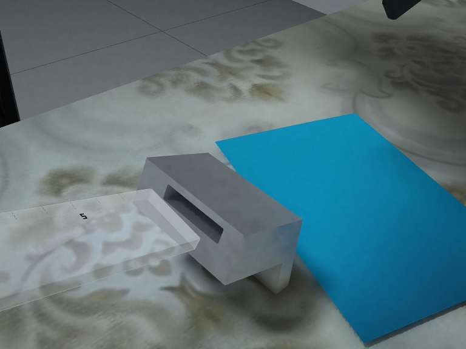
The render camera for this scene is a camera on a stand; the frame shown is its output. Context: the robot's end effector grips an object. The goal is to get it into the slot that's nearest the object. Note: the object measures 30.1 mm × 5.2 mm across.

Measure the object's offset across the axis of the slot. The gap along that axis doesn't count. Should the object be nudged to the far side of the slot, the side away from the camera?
No
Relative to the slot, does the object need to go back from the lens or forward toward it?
Forward toward the lens, 4.6 mm.
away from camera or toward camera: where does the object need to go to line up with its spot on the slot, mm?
toward camera, 4.6 mm
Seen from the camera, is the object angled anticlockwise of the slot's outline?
No
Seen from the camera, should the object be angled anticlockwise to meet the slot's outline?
Yes
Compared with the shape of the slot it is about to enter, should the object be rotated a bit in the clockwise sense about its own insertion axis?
No
